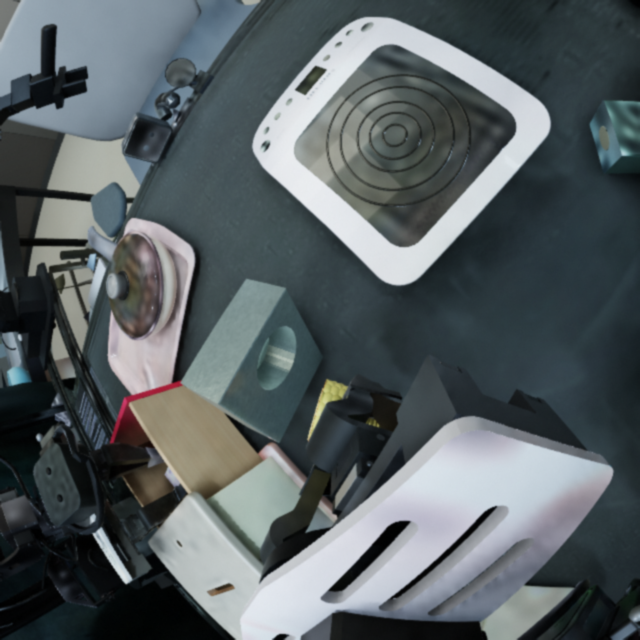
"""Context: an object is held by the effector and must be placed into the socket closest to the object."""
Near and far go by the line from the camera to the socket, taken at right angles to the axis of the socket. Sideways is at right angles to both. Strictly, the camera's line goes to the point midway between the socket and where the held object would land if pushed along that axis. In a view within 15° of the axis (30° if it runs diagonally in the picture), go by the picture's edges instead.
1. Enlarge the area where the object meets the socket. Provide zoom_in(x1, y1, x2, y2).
zoom_in(160, 260, 360, 460)
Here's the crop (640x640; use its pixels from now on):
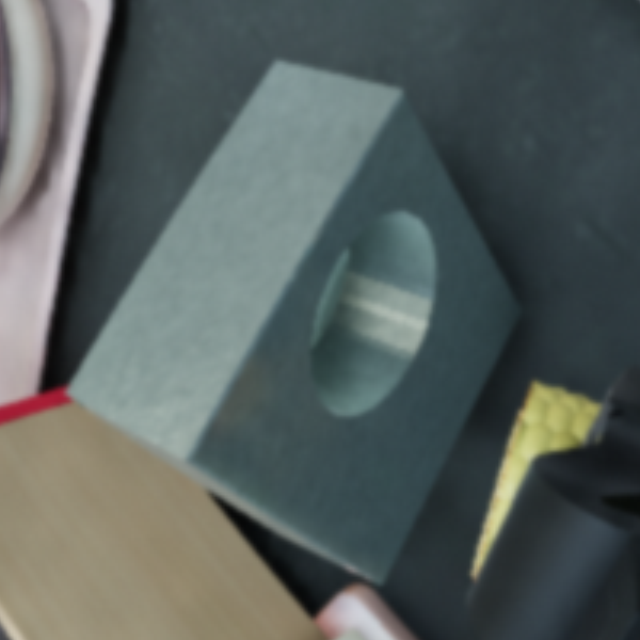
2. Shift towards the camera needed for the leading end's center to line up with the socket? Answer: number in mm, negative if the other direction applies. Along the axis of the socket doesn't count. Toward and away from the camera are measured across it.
-14
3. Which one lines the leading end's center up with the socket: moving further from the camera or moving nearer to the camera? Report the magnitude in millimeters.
14 mm further
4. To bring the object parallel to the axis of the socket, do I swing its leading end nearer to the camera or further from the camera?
Further
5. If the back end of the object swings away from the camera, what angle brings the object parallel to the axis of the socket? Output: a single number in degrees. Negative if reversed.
-20
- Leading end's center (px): (496, 493)
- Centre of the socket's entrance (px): (377, 315)
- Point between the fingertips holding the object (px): (613, 493)
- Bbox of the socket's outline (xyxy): [310, 212, 436, 416]
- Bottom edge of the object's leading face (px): (463, 605)
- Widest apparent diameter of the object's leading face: 235 px
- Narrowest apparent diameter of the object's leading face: 5 px
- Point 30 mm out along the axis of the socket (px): (515, 365)
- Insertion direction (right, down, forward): [-0.87, -0.24, 0.43]
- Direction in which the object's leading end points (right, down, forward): [-0.96, -0.26, 0.08]
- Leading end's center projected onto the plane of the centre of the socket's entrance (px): (299, 409)
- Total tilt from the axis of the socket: 21°
